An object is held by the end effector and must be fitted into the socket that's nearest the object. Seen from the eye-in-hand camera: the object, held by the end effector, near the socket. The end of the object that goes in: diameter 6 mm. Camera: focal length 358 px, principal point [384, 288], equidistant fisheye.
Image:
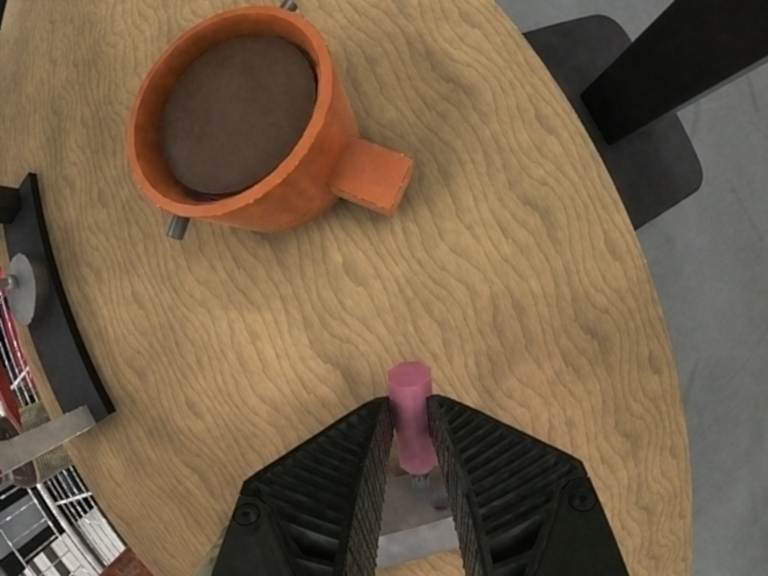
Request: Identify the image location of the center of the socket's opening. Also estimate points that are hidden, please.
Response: [440, 501]

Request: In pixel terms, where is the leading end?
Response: [421, 489]

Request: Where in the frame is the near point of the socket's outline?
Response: [441, 510]

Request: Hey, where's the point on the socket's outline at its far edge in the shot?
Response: [440, 491]

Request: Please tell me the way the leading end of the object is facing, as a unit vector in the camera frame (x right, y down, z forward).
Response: [0.13, 0.91, 0.38]

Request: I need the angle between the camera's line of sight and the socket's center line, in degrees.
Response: 27 deg

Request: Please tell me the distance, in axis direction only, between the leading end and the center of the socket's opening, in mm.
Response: 1.1 mm

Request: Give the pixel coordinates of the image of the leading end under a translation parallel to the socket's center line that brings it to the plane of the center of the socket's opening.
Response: [421, 491]

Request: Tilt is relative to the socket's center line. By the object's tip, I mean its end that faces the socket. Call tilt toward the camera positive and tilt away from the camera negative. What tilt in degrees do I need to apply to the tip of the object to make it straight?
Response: -5°

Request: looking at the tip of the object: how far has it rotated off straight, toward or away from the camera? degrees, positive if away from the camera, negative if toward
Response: -5°

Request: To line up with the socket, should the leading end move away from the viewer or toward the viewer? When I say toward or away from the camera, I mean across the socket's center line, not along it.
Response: Toward

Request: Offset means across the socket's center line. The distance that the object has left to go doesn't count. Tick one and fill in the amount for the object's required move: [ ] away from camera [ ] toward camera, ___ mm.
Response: Toward camera, 5.0 mm

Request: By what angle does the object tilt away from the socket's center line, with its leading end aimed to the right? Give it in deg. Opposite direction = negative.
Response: 1
